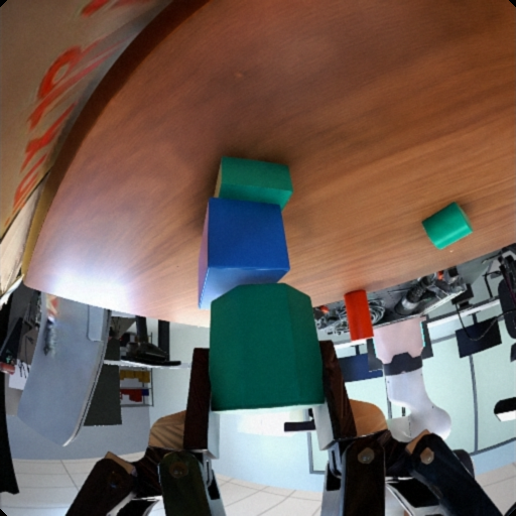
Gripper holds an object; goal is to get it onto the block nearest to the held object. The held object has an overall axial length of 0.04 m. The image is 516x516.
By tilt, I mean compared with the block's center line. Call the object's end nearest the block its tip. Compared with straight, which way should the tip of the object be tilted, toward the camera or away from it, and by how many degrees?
Toward the camera, 14°

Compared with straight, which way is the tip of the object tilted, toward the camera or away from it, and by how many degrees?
Away from the camera, 14°

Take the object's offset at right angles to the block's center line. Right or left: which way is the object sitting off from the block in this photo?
right

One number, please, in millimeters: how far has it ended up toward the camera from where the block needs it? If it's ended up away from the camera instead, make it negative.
+8.5 mm

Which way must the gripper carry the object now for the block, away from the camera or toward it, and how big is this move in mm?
Away from the camera, 8.5 mm.
